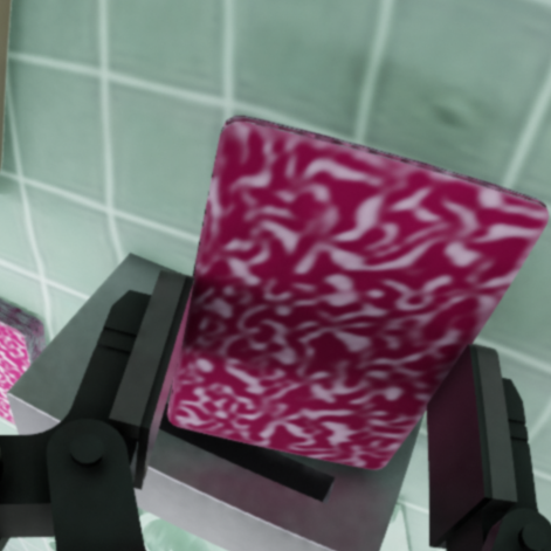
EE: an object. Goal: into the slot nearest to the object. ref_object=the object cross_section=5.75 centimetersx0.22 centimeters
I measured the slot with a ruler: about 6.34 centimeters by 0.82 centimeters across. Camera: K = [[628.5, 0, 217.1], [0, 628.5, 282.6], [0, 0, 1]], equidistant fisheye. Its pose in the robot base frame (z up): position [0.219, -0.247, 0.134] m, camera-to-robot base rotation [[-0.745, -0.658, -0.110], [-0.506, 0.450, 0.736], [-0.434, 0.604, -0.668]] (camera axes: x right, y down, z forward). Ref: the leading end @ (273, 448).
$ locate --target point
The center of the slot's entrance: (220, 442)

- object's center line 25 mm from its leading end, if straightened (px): (291, 391)
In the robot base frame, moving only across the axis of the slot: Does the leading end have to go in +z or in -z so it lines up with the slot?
+z
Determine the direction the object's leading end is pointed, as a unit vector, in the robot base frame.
[-0.42, 0.91, 0.03]
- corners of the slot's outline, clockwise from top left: (123, 383), (337, 478), (327, 504), (108, 404)
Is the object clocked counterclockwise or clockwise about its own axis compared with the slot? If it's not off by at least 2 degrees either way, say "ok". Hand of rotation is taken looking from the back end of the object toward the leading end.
counterclockwise
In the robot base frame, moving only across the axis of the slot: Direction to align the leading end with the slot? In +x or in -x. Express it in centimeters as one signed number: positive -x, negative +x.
-1.17
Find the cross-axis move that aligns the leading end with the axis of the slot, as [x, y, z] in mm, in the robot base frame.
[11.7, 6.4, 3.1]
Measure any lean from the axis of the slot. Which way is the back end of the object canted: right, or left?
It's canted right.
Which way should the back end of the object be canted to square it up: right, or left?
It should be canted left.
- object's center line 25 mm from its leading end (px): (298, 392)
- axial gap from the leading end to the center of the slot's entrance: 0.32 cm
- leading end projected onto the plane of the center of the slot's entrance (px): (271, 454)
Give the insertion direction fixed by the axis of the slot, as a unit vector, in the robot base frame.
[-0.48, 0.88, 0.00]
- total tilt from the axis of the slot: 4 degrees
